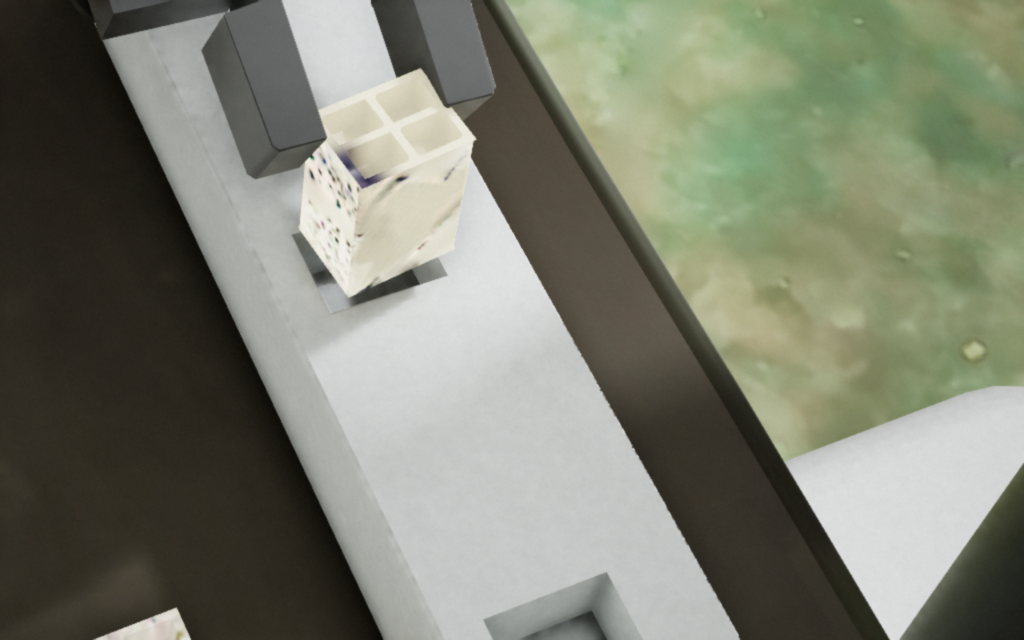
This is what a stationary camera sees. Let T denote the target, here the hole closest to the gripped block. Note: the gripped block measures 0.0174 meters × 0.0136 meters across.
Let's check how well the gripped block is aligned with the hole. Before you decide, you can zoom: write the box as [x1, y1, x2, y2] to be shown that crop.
[220, 120, 520, 420]
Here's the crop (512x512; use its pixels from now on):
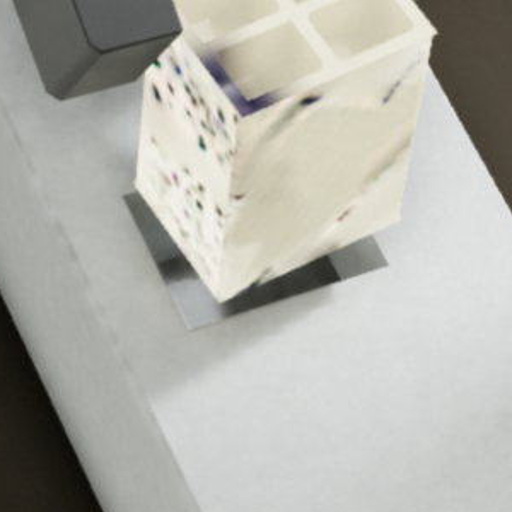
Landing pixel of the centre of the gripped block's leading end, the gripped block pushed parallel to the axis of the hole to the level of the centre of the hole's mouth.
(261,245)
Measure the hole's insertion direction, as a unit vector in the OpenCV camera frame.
[-0.13, 0.54, 0.83]
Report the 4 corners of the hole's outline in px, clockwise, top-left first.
(121,195), (319,135), (389,265), (188,329)
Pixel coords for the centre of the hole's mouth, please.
(255,230)
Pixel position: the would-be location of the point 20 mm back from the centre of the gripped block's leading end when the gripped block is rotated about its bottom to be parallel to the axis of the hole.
(287,49)
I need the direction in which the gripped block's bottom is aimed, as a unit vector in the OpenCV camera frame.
[-0.14, 0.56, 0.82]
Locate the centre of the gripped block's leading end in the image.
(267,200)
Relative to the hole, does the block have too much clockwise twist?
No.
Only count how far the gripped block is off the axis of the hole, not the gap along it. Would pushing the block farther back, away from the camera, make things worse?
No
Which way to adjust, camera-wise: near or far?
Far.
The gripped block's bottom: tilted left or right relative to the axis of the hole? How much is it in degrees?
0 degrees
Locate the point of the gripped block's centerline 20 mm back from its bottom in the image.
(288,45)
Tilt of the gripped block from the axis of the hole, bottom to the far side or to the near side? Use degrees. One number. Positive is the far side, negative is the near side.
-1
